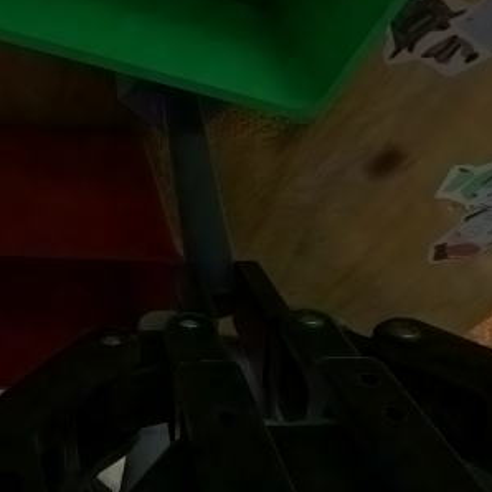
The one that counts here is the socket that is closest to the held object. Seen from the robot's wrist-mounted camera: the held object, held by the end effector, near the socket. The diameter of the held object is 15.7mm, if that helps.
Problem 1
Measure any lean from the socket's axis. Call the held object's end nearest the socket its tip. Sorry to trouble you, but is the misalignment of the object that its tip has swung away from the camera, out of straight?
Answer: No
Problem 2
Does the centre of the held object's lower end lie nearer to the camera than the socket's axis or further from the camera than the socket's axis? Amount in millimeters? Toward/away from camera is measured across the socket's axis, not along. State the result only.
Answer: Nearer, 4.2 mm
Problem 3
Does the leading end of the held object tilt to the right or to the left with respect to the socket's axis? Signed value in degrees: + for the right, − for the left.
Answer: 1
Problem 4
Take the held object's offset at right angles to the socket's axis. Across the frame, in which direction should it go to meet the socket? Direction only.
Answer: left
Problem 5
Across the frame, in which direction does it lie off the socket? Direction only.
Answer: right
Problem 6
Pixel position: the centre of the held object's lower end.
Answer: (179, 97)
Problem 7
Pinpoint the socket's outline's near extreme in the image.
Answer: (170, 84)
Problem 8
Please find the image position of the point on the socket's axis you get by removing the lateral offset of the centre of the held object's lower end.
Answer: (174, 106)
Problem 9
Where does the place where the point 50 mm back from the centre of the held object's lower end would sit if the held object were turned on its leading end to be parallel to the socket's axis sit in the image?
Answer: (195, 176)
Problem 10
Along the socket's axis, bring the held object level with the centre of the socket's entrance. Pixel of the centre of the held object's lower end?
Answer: (178, 94)
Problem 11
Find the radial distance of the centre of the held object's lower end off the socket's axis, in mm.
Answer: 5.0 mm
